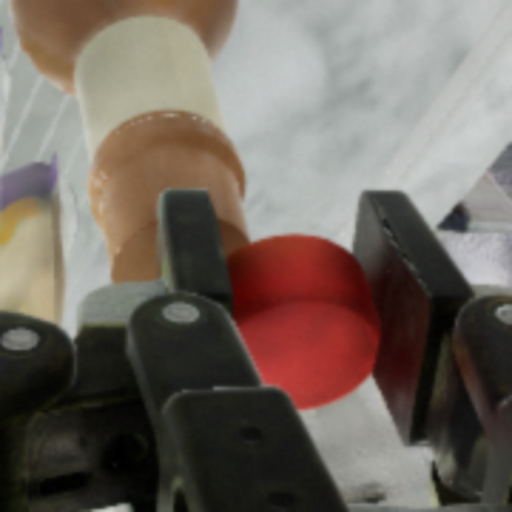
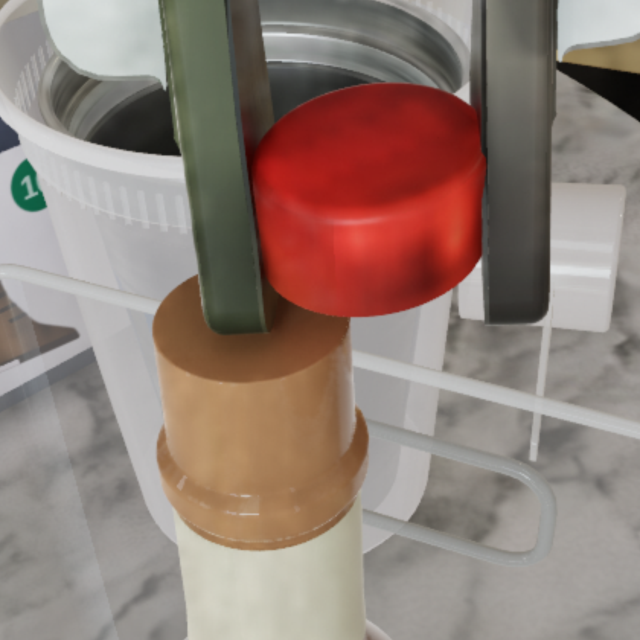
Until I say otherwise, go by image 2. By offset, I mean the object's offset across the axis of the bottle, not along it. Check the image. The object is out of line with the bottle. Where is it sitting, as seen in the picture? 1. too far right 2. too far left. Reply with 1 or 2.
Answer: 1
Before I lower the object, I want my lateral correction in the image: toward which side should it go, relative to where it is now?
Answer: The left.
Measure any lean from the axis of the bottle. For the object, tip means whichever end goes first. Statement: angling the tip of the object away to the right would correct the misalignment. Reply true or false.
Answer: false
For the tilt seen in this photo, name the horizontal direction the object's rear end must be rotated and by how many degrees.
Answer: Right, 4.0°
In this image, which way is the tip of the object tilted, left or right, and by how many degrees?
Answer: Right, 4.0 degrees
